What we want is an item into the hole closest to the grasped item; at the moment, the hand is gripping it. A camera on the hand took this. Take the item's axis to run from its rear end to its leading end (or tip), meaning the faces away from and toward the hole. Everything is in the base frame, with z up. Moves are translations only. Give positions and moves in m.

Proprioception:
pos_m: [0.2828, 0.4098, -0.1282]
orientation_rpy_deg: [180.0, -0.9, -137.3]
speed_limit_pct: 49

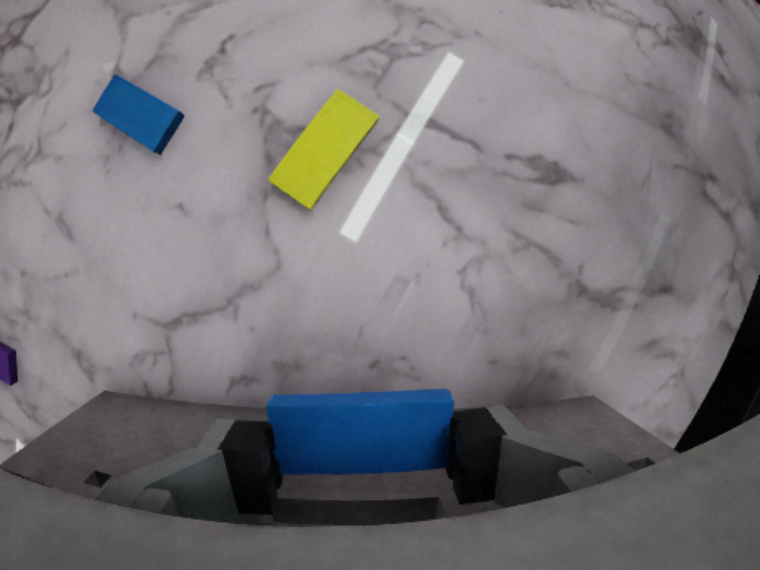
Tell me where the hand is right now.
[0.2828, 0.4098, -0.1282]
